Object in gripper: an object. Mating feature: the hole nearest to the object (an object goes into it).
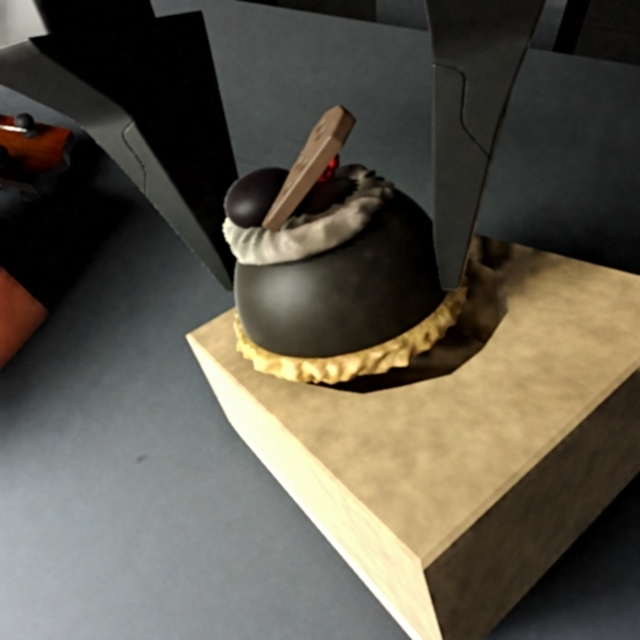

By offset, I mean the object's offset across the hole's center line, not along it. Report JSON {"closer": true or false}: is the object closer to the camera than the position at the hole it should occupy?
{"closer": false}
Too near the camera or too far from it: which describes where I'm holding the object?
Too far from it.
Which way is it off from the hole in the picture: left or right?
Left
